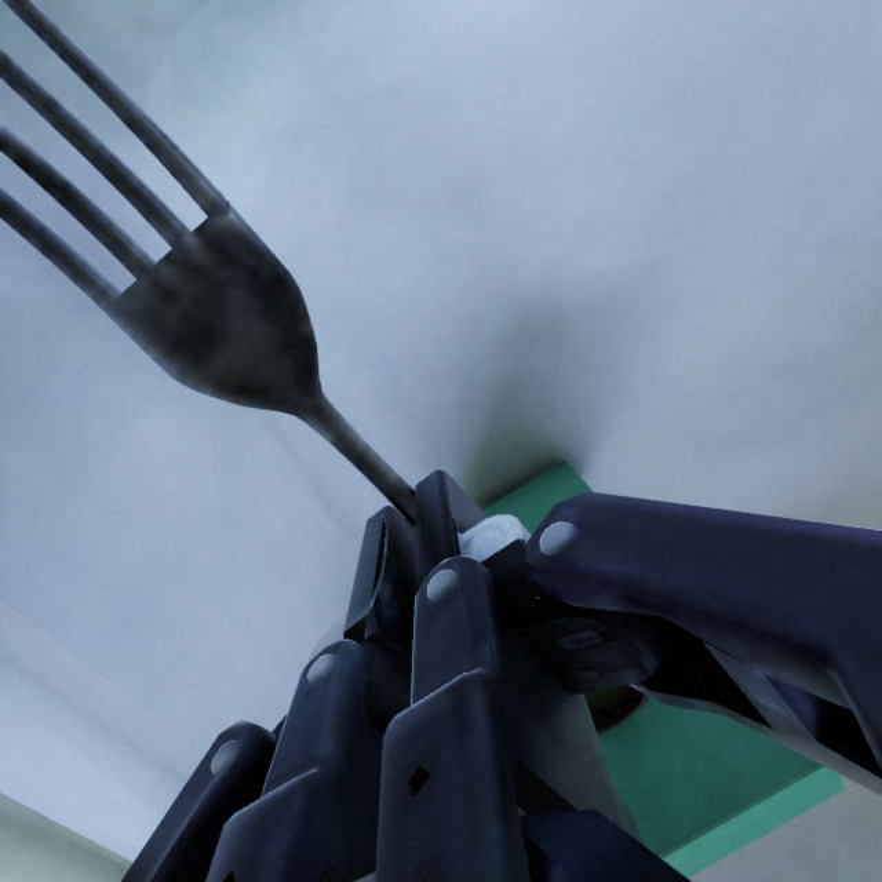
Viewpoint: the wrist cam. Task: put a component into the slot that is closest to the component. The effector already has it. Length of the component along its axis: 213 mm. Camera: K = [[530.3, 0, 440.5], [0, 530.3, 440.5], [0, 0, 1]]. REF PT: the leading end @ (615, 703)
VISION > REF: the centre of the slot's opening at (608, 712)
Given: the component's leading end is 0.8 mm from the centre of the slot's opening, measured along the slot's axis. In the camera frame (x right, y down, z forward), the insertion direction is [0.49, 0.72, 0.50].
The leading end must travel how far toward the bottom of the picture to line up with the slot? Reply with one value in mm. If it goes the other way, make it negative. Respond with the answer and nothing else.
2

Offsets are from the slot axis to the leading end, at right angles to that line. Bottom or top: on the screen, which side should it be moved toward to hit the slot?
bottom

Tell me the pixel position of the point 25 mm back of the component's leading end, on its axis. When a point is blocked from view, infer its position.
(576, 665)

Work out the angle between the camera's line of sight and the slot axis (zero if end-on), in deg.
29

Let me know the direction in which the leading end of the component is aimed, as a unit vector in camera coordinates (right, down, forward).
[0.60, 0.66, 0.45]

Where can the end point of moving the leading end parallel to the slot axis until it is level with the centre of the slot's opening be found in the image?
(616, 704)

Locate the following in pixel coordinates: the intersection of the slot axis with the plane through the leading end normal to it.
(608, 711)

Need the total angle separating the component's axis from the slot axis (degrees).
8
